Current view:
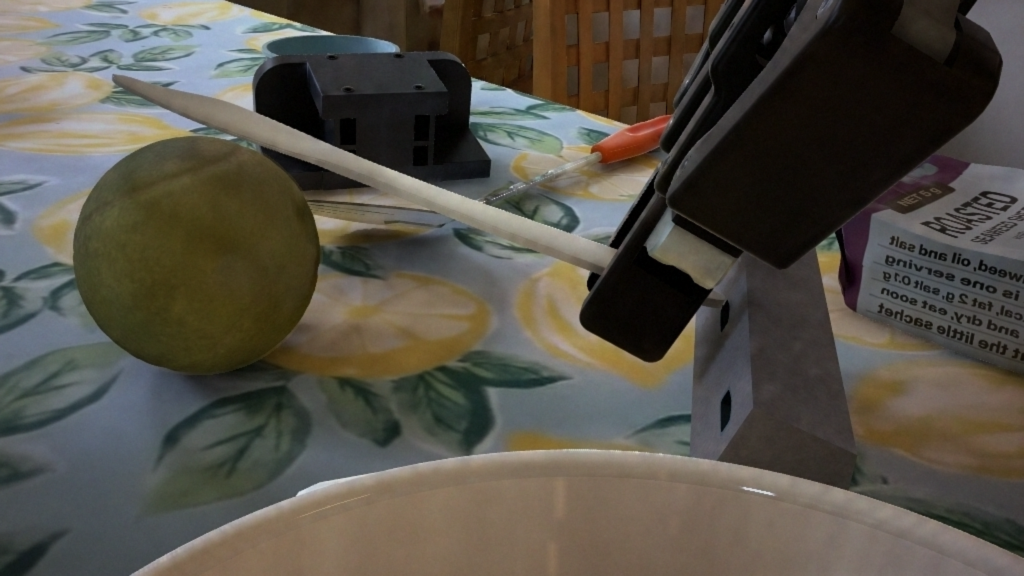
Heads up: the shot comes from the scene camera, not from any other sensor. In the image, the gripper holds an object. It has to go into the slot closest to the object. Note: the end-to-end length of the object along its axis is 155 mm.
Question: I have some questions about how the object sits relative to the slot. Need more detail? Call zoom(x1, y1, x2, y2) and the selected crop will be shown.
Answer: zoom(690, 260, 790, 360)
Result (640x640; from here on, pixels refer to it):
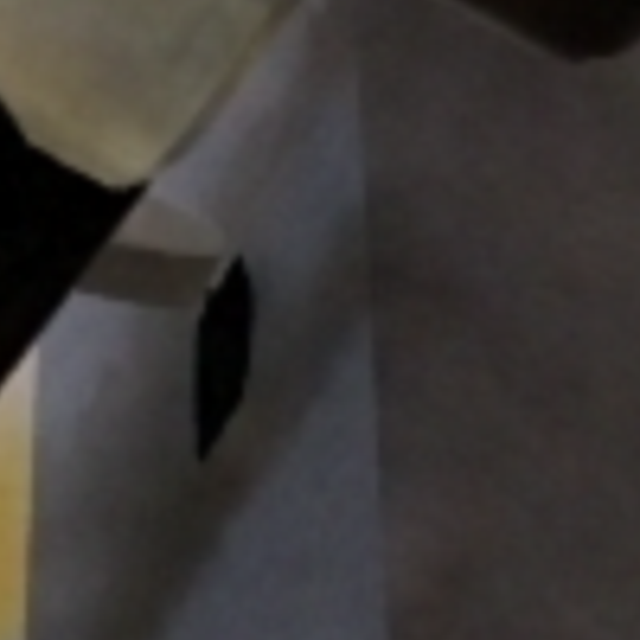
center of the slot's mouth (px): (223, 350)
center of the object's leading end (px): (211, 272)
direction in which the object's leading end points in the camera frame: [0.94, 0.35, -0.03]
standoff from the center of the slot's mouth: 1.9 mm
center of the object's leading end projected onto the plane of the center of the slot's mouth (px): (257, 293)
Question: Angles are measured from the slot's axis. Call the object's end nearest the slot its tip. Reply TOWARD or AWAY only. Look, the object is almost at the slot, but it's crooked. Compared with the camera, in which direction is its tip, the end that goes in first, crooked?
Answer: TOWARD
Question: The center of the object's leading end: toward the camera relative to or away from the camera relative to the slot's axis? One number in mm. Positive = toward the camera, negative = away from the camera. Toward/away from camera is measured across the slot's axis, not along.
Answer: 0.9
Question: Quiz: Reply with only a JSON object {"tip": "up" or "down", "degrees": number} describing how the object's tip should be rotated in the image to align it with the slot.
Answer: {"tip": "down", "degrees": 4}
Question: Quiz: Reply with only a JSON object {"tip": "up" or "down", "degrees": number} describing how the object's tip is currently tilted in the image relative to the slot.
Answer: {"tip": "up", "degrees": 4}
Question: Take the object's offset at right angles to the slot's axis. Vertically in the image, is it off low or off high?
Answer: High
